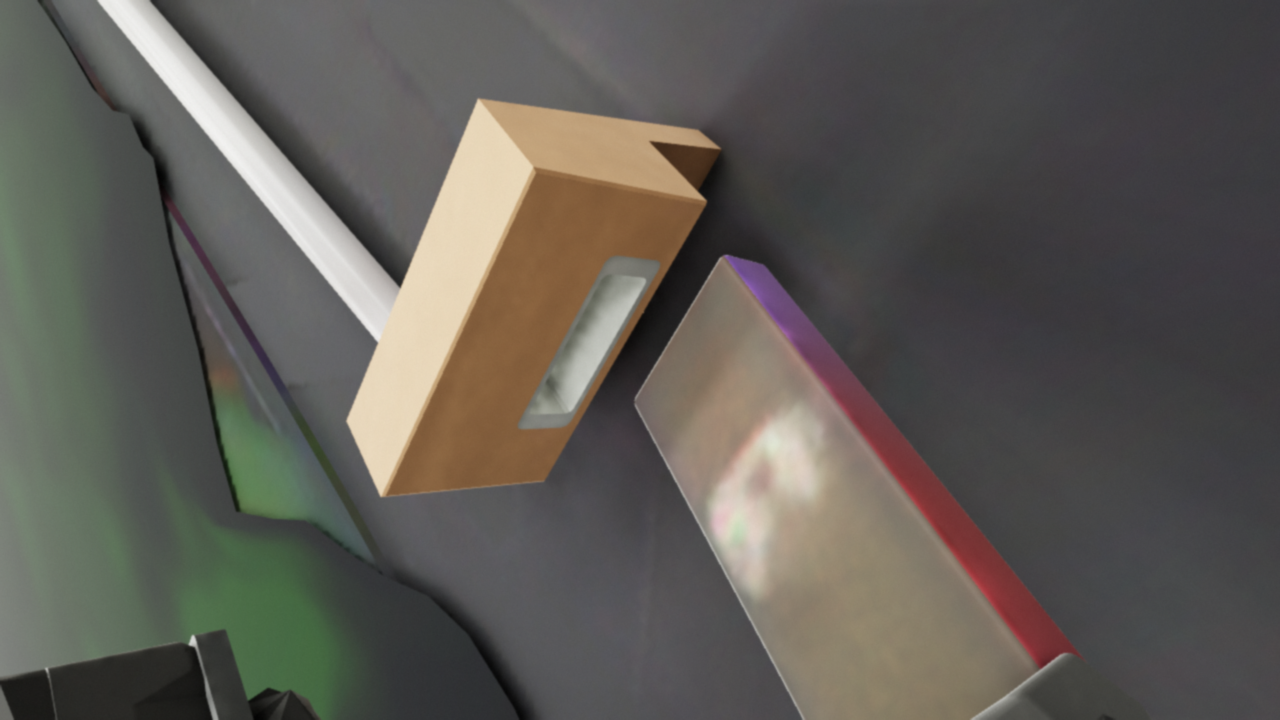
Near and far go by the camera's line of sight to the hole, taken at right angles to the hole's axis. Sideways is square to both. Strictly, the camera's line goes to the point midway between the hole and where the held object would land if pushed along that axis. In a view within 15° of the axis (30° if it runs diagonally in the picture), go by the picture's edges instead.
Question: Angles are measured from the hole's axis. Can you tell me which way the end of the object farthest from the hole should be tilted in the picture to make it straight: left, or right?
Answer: Right
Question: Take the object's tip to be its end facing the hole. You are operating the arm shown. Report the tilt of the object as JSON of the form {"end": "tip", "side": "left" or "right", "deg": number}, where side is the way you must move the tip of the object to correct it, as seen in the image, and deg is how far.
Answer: {"end": "tip", "side": "left", "deg": 5.6}
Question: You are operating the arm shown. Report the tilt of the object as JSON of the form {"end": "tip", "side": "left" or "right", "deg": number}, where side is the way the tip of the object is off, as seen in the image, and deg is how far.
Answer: {"end": "tip", "side": "right", "deg": 5.6}
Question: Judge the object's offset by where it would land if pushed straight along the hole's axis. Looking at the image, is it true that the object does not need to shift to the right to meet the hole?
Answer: Yes
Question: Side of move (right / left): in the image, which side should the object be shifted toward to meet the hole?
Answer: Left
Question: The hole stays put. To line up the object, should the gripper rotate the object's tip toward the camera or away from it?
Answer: Rotate the tip 8.8° toward the camera.
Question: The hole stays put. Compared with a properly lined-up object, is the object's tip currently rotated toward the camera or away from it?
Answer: The tip is rotated 8.8° away from the camera.
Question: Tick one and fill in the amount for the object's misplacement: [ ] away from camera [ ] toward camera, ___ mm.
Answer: Toward camera, 4.8 mm
